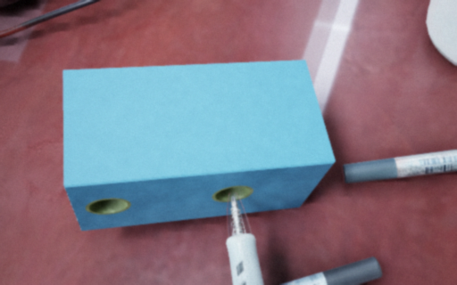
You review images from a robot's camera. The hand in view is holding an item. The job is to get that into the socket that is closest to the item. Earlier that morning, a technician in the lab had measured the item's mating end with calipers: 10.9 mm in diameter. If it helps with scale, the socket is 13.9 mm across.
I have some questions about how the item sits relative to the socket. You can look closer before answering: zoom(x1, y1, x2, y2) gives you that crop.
zoom(160, 135, 310, 285)
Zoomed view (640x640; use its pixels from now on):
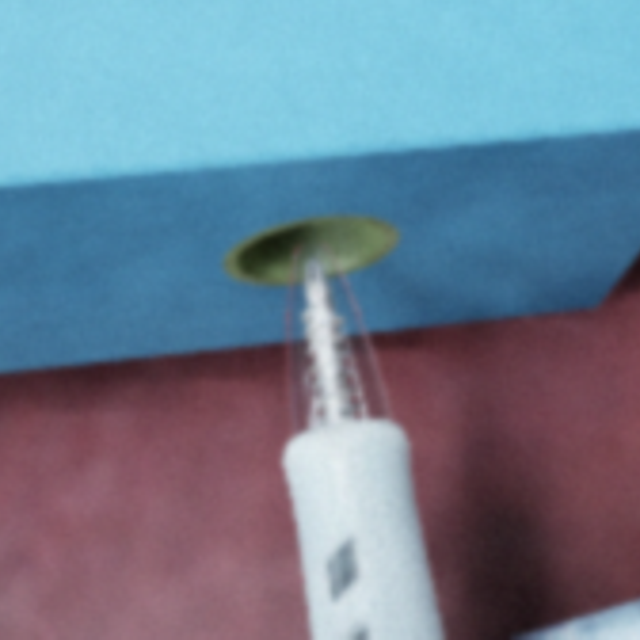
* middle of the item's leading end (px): (310,246)
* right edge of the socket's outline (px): (386,238)
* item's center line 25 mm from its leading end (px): (359,526)
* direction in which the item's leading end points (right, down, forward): [-0.16, -0.89, 0.42]
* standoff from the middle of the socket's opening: 1 mm
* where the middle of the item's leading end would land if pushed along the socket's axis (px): (308,233)
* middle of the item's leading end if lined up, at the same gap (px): (313,264)
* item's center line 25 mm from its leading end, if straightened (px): (360,523)
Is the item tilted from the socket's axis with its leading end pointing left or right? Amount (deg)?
0 degrees
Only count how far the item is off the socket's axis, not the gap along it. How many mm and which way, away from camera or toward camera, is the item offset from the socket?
5 mm toward the camera.
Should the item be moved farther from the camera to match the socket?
Yes
